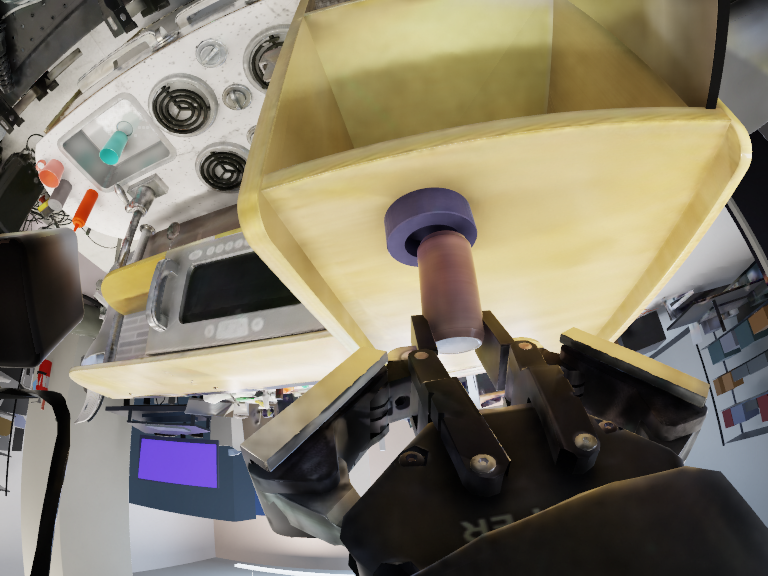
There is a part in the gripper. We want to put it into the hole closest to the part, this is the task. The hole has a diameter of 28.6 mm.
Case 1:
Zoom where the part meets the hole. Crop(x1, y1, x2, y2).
crop(310, 170, 530, 390)
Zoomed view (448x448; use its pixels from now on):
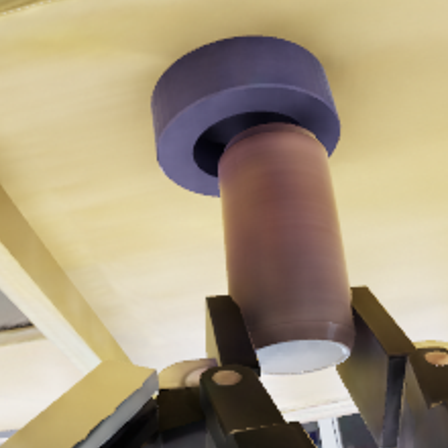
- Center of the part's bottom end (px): [271, 151]
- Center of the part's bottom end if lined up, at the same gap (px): [250, 150]
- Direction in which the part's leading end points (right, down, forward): [-0.02, -0.88, 0.48]
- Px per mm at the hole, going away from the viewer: 2.3
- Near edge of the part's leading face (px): [265, 122]
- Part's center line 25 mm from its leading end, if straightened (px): [289, 238]
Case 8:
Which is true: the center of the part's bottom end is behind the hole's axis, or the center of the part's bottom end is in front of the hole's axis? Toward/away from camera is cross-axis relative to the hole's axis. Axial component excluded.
Behind
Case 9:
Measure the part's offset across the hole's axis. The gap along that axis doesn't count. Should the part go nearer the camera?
Yes
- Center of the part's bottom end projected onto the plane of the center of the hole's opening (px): [270, 148]
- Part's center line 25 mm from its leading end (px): [282, 239]
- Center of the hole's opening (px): [249, 147]
